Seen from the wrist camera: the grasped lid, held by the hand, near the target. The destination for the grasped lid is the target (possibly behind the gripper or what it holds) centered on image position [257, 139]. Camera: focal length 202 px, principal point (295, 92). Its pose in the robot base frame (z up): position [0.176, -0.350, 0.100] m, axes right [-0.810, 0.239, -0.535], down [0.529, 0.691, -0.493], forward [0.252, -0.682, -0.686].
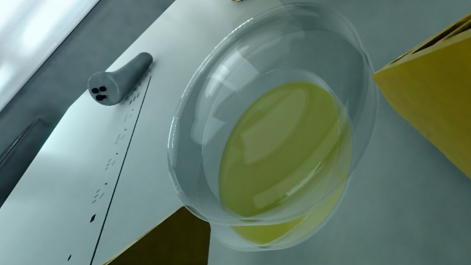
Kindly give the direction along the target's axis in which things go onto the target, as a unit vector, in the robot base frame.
[0.00, 0.00, -1.00]

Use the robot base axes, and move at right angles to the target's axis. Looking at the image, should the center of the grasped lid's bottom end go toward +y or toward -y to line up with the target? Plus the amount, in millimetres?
6 mm +y

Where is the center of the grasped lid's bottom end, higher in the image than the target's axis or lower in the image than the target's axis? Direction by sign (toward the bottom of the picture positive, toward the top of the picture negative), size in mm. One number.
-19

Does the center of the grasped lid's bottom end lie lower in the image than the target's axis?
no

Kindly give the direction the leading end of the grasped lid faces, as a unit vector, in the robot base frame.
[0.04, -0.07, -1.00]

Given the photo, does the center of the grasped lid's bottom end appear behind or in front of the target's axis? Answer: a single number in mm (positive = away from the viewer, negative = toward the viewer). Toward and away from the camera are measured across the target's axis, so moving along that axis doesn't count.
-7

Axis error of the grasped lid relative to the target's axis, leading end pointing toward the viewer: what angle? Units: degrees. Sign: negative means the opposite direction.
-5

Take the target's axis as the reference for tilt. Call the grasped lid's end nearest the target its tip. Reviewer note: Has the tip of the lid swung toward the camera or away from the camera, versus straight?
The tip has swung 5° away from the camera.

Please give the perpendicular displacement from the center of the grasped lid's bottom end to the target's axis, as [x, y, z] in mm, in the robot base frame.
[19.9, 5.6, 0.0]

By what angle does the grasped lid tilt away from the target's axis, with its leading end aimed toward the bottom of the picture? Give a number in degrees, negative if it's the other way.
0
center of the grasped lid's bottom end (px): (273, 106)
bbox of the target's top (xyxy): [196, 67, 341, 251]
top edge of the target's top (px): (301, 67)
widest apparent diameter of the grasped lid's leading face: 211 px
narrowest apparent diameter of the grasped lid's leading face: 158 px
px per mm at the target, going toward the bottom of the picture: 1.9
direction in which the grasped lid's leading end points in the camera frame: [0.48, 0.46, 0.74]
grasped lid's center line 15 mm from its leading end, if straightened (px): (254, 92)
